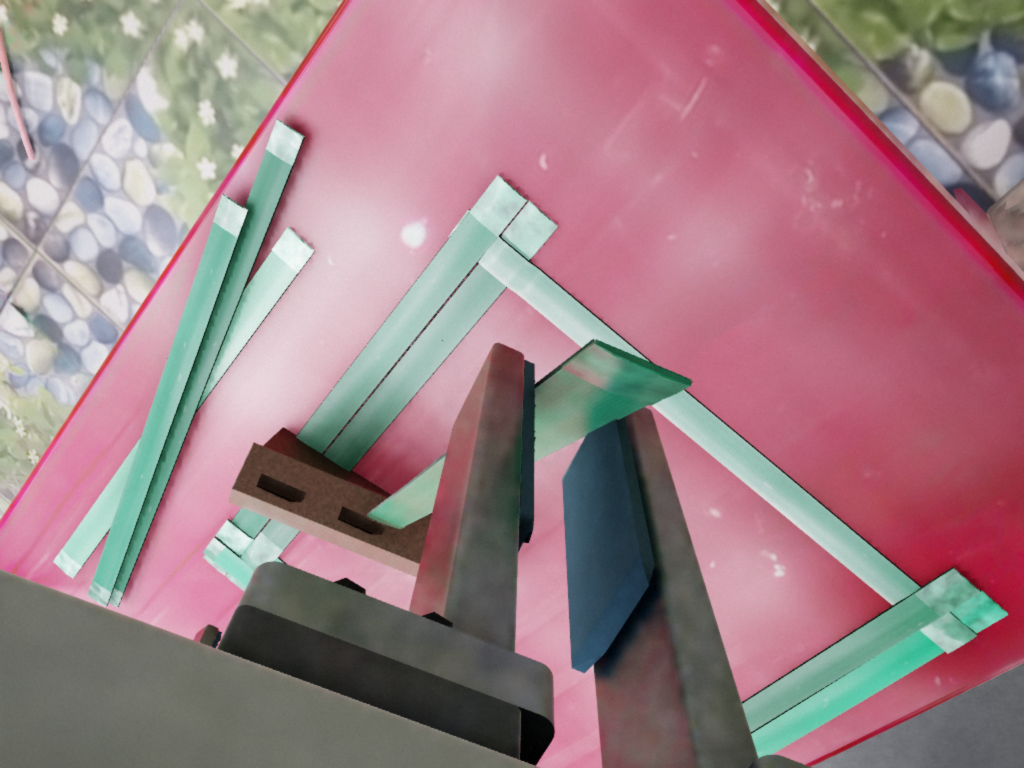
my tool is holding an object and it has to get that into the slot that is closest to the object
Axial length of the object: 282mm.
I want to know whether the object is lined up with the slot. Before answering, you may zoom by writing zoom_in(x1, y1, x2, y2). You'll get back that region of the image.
zoom_in(320, 450, 460, 590)
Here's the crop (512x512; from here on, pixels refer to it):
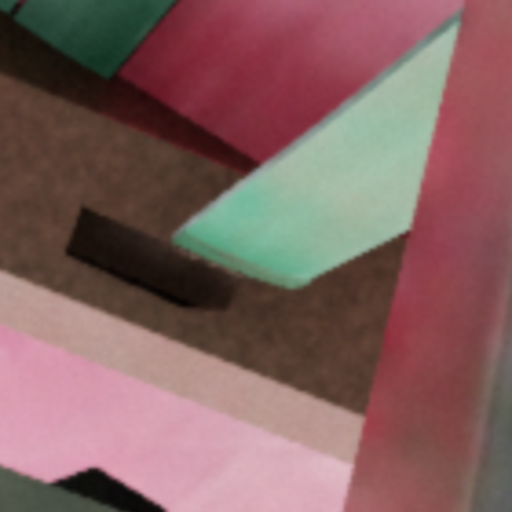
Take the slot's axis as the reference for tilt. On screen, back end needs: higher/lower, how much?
Higher, 4°
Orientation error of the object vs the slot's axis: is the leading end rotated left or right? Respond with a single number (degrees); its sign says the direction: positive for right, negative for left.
4
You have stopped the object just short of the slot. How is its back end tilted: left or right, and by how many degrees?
Left, 4°
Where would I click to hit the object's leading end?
(233, 264)
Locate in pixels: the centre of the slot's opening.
(153, 265)
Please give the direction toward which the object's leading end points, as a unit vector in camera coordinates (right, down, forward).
[-0.26, 0.22, 0.94]
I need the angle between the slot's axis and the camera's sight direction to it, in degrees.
12
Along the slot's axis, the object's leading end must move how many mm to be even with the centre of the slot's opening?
Hard to tell from nearly end-on: roughly 0 to 18 mm. A side view would settle it.
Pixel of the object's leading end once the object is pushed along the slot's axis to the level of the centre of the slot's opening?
(222, 271)
